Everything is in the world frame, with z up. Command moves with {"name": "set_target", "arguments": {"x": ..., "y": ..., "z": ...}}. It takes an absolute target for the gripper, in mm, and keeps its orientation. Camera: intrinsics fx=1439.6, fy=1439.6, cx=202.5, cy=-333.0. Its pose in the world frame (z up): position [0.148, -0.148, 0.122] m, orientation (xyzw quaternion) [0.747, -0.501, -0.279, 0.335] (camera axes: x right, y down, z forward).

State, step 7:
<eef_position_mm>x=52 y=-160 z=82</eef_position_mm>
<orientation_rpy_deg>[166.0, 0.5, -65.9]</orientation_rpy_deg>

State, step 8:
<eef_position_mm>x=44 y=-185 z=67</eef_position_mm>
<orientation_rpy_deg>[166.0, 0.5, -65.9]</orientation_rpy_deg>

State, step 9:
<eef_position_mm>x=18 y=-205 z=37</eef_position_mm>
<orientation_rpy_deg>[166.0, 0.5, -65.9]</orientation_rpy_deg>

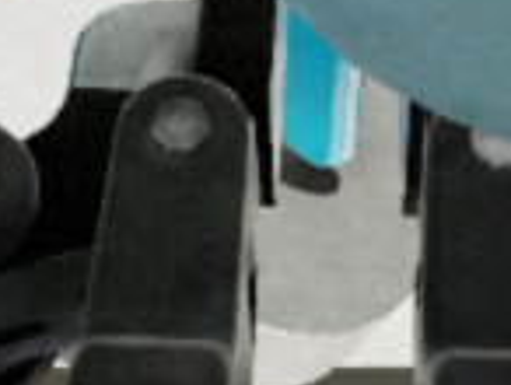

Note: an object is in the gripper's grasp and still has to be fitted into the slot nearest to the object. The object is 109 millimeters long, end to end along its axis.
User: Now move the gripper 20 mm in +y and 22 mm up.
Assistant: {"name": "set_target", "arguments": {"x": 18, "y": -185, "z": 59}}
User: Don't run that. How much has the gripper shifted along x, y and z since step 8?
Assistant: x=-26 y=-20 z=-30
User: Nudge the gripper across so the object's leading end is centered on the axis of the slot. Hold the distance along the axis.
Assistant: {"name": "set_target", "arguments": {"x": 18, "y": -205, "z": 34}}
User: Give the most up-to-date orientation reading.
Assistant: [166.0, 0.5, -65.9]
